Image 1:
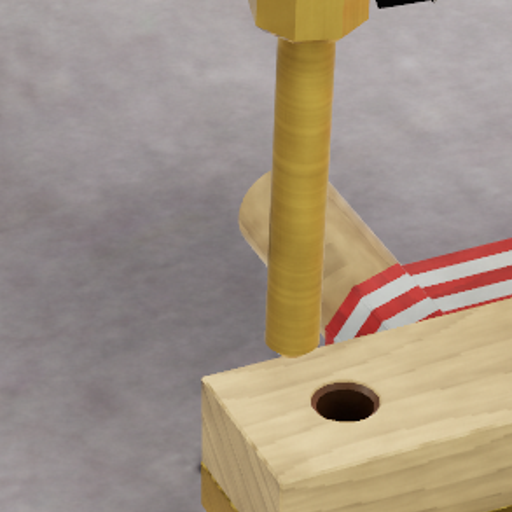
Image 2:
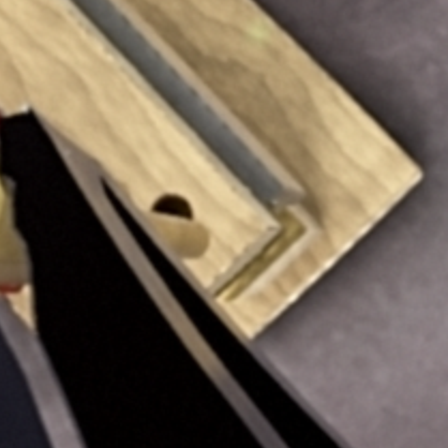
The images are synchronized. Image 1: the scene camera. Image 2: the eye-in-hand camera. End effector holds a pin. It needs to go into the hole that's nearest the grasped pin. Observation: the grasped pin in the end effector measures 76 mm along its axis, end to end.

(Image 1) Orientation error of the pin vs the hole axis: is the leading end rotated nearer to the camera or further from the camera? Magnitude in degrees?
Further, 2 deg

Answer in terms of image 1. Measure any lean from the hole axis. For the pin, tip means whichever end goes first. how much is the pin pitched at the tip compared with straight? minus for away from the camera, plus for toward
-2°

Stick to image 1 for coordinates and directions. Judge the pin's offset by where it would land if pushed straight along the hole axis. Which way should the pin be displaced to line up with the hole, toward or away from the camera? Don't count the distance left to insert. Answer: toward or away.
away

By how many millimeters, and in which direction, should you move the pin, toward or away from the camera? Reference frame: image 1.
5.6 mm away from the camera
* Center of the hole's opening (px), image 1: [345, 400]
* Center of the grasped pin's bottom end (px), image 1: [291, 349]
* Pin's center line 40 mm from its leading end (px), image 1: [306, 35]
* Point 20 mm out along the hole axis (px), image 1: [349, 252]
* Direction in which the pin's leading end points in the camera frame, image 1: [-0.01, 0.80, 0.59]
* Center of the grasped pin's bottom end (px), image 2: [193, 240]
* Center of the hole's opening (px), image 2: [171, 215]
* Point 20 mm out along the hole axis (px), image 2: [129, 212]
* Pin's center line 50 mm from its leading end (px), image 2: [63, 223]
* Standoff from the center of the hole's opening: 10.8 mm
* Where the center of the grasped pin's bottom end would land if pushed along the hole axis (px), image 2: [211, 240]
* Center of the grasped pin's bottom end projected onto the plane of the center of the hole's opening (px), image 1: [290, 429]
